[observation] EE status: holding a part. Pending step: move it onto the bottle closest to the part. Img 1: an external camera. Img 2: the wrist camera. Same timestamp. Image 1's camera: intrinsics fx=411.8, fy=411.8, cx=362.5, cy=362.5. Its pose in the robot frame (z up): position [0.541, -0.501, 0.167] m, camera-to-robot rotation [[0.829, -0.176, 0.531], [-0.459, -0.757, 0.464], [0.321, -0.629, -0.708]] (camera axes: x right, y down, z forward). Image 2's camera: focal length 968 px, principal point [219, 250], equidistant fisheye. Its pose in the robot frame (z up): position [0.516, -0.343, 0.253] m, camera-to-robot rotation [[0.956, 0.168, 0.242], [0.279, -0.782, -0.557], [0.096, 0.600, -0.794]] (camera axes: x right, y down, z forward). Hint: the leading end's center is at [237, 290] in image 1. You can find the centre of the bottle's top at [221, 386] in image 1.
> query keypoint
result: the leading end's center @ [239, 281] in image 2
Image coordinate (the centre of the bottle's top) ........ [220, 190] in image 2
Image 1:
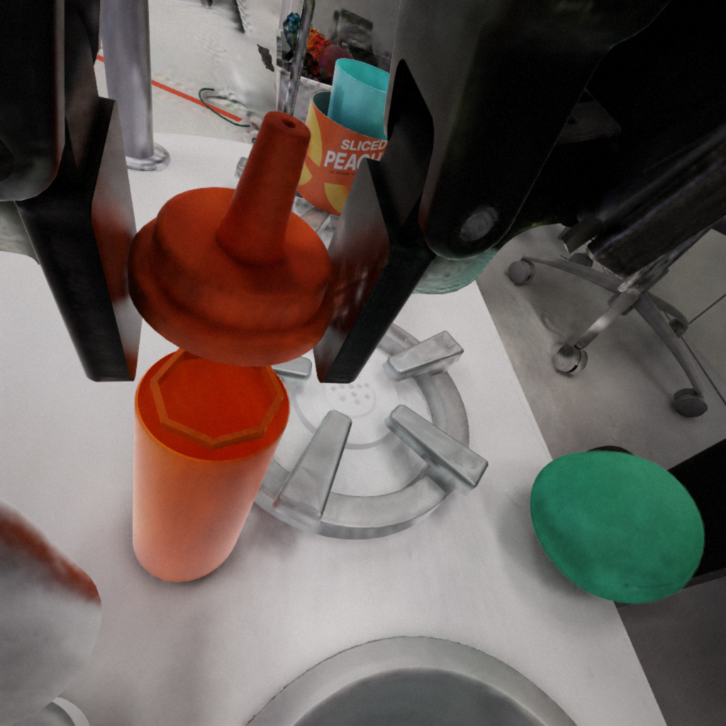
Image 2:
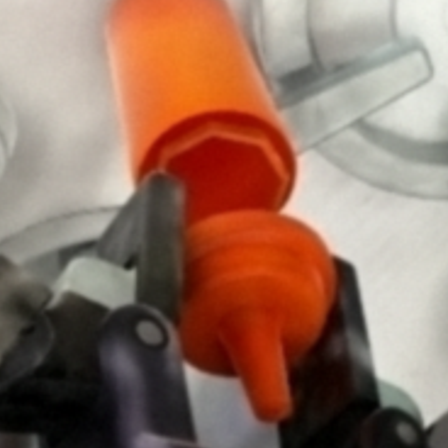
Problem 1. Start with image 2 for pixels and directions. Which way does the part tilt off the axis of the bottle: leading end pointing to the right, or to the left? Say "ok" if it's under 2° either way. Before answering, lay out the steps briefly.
Leading end at [239, 281]
30 mm back along its center line: [261, 407]
If it were straight, that would be at [260, 398]
The difference has a component of 0.1 px to the right
At about 6.2 px/mm, that's 0.1 / 6.2 = 0.0 mm
Its tail end leans asin(0.0 / 30) = 0° that way
Answer: ok

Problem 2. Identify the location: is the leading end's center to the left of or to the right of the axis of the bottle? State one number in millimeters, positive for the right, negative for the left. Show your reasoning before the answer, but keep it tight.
Leading end at [239, 281], bottle at [220, 190]
Gap along the axis ≈ 29.9 mm
Pushed straight on, it lands at [223, 191]
Its miss has a component of 2.4 px to the right
Scale that way ≈ 4.8 px/mm
Offset = 2.4 / 4.8 = 0.5 mm
Answer: 0.5

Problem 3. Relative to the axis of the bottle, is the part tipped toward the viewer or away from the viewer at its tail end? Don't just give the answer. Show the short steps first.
If it were straight, the part would be seen about 39° from end-on
It's seen about 44° from end-on
Its tail end leans 44 - 39 = 5° away from the viewer, so its leading end points toward the viewer
Answer: Away
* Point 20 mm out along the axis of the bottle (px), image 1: [228, 327]
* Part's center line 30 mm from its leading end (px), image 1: [274, 127]
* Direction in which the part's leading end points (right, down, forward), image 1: [-0.38, 0.58, 0.72]
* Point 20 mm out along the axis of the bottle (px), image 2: [230, 247]
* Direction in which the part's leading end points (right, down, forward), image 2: [-0.11, -0.66, 0.74]
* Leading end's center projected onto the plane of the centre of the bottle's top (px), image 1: [224, 387]
